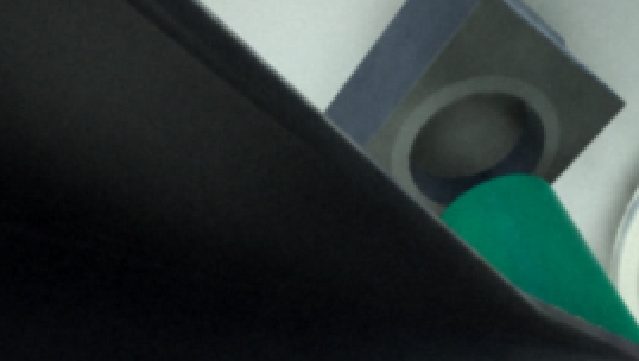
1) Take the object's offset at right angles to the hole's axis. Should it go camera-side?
Yes.
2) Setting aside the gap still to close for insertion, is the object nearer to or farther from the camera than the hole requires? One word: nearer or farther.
farther
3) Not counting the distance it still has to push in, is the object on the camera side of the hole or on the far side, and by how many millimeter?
On the far side, 13.0 mm.
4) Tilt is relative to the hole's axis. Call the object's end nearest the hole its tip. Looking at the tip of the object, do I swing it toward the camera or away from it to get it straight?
Away
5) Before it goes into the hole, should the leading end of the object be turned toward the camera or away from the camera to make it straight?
away
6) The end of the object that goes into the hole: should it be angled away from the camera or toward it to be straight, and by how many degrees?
Away from the camera, 6°
